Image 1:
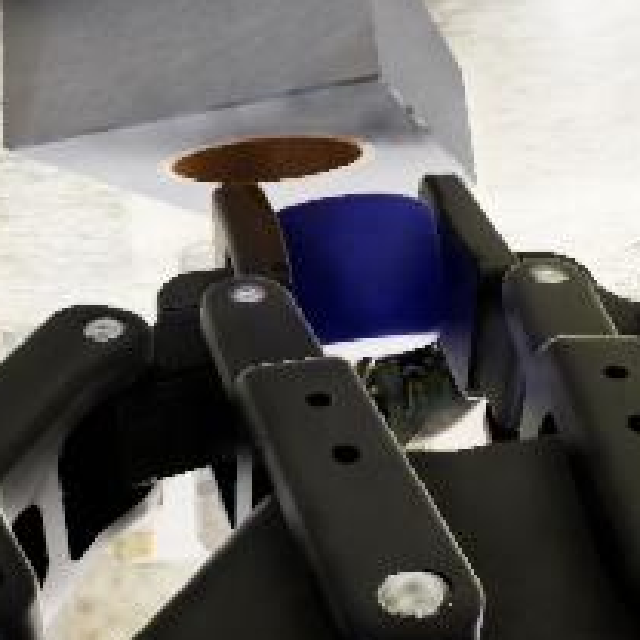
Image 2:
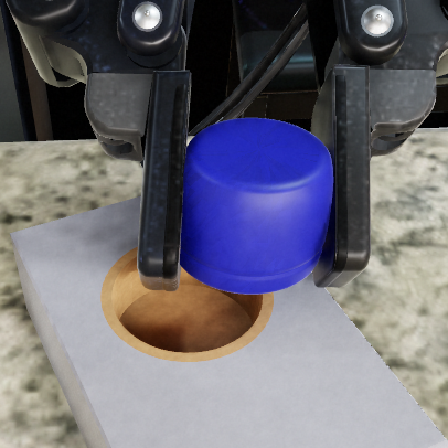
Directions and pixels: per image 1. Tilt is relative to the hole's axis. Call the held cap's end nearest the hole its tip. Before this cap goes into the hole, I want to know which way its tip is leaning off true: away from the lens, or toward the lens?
Away from the lens
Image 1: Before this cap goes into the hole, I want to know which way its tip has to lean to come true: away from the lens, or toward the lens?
Toward the lens
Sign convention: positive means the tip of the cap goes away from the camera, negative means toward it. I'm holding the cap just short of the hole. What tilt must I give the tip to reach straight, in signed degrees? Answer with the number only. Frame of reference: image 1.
-4
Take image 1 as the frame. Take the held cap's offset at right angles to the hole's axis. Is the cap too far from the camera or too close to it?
Too close to the camera, by 1.0 mm.
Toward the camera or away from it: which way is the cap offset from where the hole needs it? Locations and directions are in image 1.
Toward
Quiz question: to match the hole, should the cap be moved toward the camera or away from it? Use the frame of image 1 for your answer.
Away from it
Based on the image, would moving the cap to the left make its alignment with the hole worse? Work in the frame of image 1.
No
